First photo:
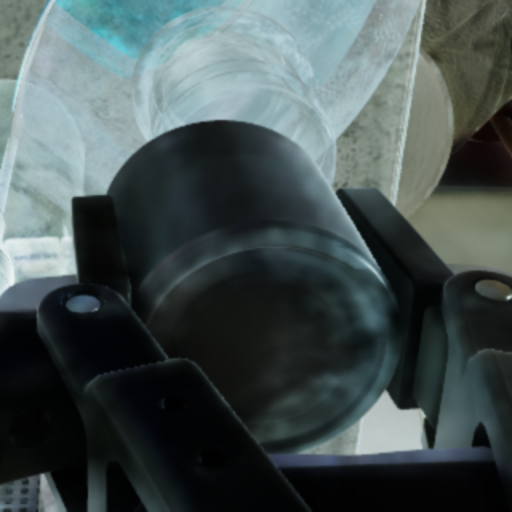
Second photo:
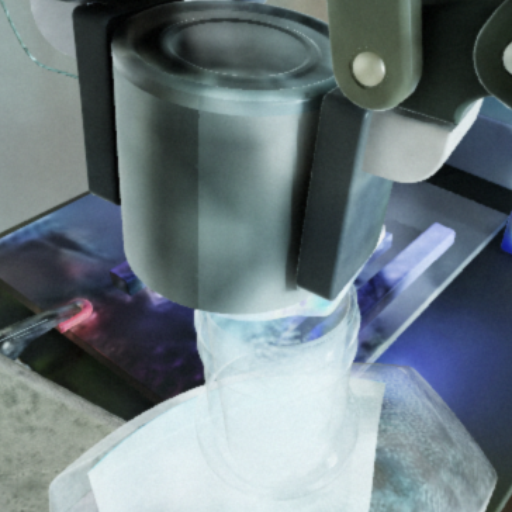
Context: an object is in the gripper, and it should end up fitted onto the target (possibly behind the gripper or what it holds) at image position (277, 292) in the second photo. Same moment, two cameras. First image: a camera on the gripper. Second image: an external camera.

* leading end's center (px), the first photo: (215, 224)
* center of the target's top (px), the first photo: (246, 168)
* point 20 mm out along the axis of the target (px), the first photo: (262, 215)
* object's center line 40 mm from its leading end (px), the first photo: (262, 345)
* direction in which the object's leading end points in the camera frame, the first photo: [-0.01, -0.38, 0.92]
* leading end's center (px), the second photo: (234, 242)
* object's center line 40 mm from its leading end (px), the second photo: (241, 51)
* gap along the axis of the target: 14.1 mm
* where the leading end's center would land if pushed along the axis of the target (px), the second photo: (237, 293)
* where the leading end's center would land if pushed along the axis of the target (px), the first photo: (208, 191)
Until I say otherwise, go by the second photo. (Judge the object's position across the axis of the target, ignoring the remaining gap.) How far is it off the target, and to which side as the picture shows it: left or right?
8.8 mm to the left
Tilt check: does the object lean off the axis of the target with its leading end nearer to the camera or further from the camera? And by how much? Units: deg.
further, 1°
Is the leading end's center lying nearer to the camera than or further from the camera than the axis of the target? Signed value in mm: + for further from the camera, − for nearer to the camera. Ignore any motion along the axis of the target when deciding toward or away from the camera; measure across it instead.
-0.1
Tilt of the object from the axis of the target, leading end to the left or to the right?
left
